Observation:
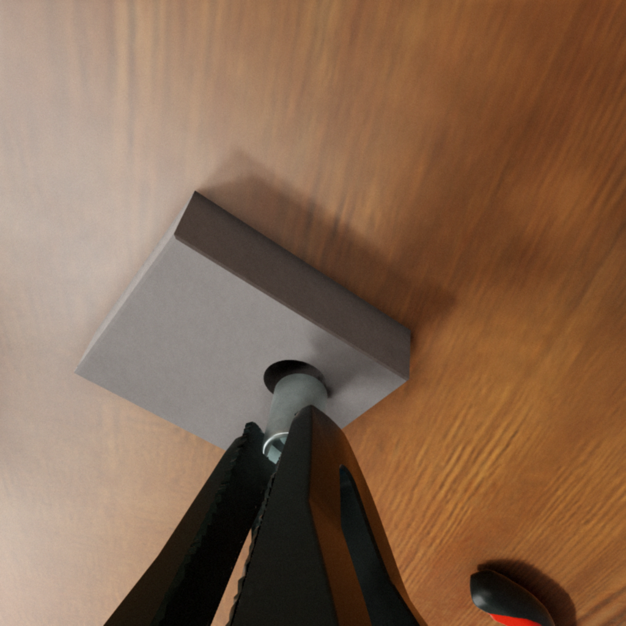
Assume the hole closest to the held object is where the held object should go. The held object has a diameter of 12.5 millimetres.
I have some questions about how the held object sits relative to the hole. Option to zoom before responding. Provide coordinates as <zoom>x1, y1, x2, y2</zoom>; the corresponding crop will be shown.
<zoom>260, 330, 380, 450</zoom>
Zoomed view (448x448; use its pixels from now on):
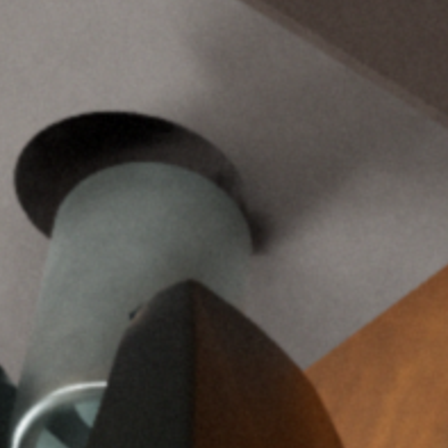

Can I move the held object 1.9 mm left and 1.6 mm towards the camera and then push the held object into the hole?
Not yet. Tilt the held object's tail end 11° away from the camera, pivoting on its leading end. Then make that move, and slide it straight in.

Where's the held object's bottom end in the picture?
(153,237)

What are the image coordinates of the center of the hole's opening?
(130,194)

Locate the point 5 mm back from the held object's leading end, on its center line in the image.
(144,289)

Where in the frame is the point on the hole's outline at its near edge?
(145,114)

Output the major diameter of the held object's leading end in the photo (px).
199 px

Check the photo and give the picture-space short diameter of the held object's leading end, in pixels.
156 px

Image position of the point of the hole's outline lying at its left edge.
(14,171)

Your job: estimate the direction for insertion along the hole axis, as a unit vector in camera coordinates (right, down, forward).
[0.13, -0.67, 0.73]

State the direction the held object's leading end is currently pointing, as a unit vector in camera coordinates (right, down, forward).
[0.09, -0.51, 0.85]

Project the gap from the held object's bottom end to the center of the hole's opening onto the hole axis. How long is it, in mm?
1.8 mm

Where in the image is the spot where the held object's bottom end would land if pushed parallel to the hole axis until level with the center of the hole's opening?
(157,216)

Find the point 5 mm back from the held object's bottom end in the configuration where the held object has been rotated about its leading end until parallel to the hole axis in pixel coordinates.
(141,300)
